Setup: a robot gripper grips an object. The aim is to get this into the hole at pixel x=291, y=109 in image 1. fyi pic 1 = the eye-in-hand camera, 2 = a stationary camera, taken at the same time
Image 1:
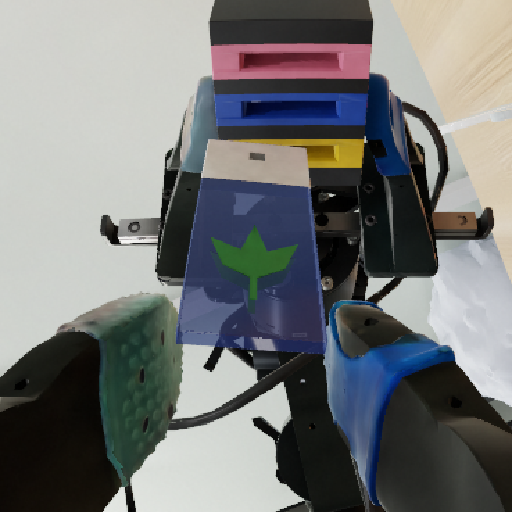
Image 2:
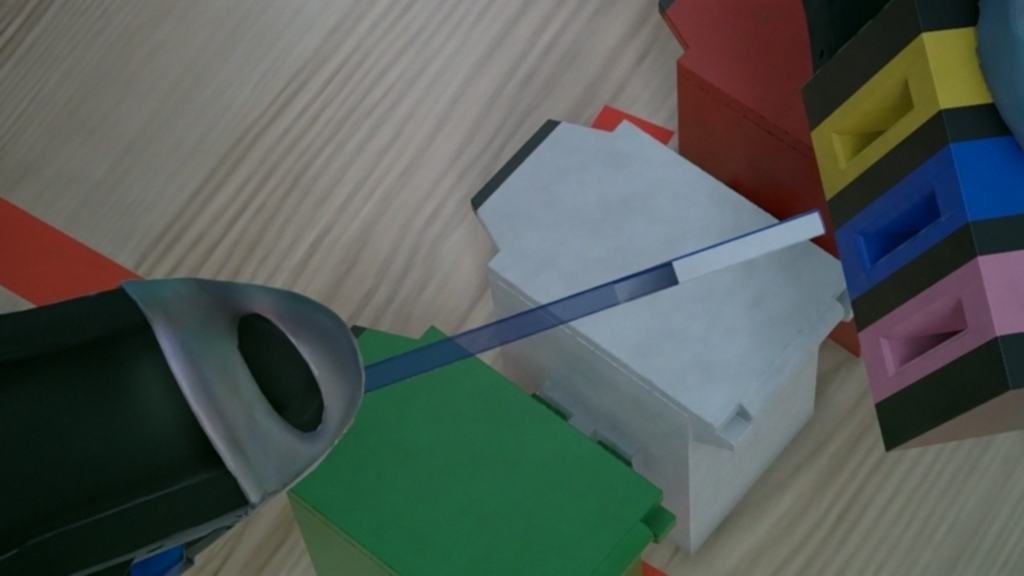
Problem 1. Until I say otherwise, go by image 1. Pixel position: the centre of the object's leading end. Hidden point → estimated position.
x=257, y=148

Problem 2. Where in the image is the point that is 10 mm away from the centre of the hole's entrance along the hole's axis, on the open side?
x=291, y=128

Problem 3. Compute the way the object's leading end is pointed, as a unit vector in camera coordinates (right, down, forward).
[-0.08, -0.64, 0.77]

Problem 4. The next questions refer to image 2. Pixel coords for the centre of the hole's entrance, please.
x=897, y=227

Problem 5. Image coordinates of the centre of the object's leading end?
x=787, y=233

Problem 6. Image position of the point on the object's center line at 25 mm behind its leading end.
x=624, y=290

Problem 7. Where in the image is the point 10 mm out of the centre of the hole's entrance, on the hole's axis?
x=833, y=236

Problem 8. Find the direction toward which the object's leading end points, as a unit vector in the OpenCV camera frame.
[0.91, -0.31, 0.28]

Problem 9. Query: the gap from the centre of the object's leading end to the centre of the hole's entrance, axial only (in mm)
20.6 mm

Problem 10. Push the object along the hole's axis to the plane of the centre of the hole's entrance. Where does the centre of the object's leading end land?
x=923, y=214

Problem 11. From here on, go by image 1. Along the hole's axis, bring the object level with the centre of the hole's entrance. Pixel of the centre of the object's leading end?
x=260, y=107

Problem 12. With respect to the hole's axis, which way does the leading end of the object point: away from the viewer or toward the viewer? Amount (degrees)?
Away, 10°

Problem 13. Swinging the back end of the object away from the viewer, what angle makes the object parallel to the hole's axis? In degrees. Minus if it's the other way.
10

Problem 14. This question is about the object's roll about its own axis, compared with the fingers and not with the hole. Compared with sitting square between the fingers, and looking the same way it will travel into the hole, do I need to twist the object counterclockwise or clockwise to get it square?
counterclockwise

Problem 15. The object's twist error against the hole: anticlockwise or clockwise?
The twist error is clockwise.

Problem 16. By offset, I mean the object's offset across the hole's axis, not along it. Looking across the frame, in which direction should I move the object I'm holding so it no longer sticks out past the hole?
To the right.

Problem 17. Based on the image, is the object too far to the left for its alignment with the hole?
Yes

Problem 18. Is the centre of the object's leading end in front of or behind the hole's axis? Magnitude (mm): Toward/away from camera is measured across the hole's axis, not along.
In front, 0.1 mm

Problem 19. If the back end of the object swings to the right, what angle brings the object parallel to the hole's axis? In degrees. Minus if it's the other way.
-1

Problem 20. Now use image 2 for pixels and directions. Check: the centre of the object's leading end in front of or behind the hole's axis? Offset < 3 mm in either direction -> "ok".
In front
